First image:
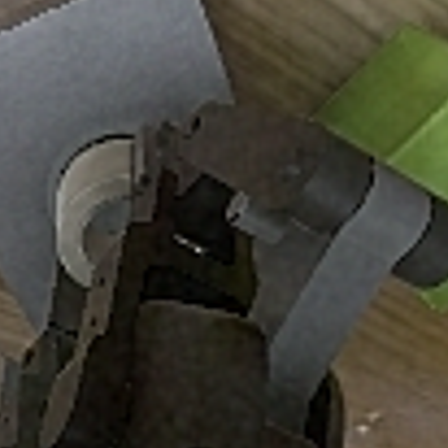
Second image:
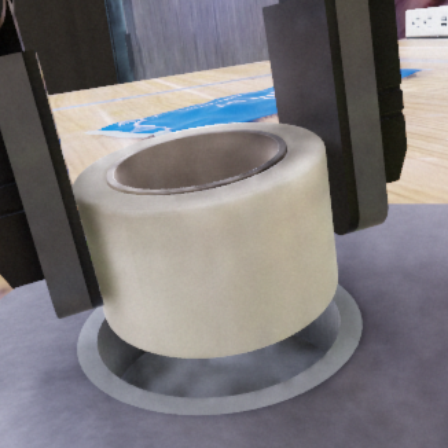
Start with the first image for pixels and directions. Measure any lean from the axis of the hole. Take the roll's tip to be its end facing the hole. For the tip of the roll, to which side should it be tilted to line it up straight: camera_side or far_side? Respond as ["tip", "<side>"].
["tip", "far_side"]
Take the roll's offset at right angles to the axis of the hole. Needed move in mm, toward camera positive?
-1.9 mm
